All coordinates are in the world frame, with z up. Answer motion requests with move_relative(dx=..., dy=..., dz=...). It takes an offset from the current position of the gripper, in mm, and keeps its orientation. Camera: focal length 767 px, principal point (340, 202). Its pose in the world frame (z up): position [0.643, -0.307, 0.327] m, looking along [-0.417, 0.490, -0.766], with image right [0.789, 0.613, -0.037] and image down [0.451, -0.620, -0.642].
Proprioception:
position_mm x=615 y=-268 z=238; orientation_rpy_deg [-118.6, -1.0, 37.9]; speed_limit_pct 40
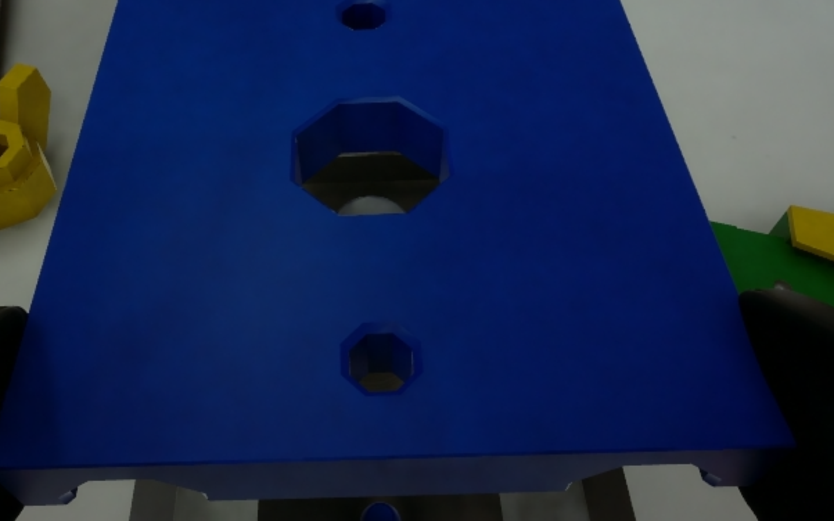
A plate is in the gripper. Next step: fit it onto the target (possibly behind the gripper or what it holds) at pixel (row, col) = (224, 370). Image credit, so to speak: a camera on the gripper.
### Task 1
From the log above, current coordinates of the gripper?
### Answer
x=615 y=-268 z=238
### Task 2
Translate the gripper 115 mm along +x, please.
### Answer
move_relative(dx=115, dy=0, dz=0)
